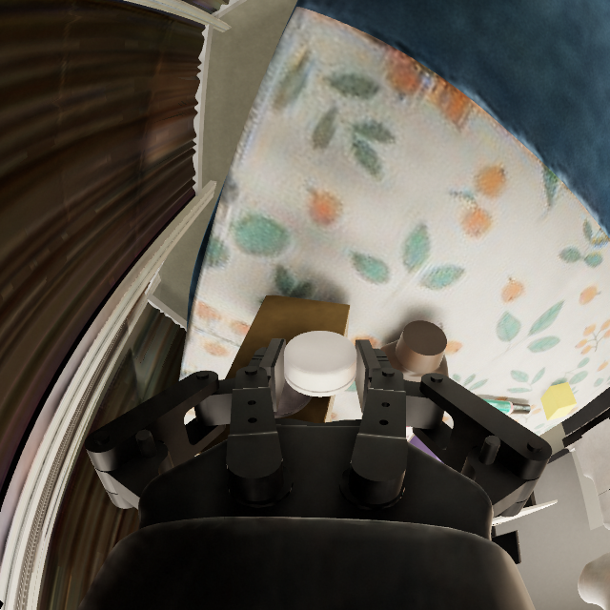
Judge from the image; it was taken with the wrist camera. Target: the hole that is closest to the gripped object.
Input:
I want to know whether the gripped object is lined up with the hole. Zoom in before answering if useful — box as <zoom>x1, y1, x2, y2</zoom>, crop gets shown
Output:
<zoom>220, 250, 520, 550</zoom>
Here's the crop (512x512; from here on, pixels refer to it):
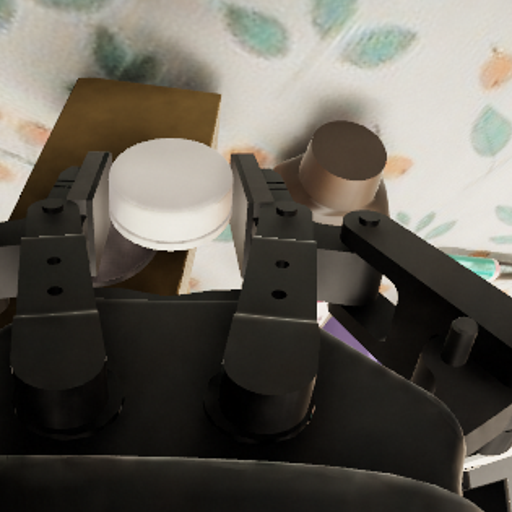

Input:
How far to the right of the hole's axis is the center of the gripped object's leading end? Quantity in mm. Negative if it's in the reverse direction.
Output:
24

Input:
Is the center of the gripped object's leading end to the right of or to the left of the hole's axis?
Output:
right

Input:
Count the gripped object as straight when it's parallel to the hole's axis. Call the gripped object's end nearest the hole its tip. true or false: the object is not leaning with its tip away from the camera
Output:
true

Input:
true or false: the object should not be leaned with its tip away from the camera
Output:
false
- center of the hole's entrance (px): [96, 227]
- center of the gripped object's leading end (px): [170, 207]
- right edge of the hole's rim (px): [157, 220]
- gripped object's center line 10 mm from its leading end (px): [170, 182]
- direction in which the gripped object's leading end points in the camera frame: [0.02, 0.88, 0.48]
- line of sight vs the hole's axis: 34 degrees

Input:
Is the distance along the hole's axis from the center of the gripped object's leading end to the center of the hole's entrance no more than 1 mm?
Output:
no
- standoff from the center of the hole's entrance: 9 mm
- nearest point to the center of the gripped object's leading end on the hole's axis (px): [92, 210]
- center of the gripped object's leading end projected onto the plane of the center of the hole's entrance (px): [170, 224]
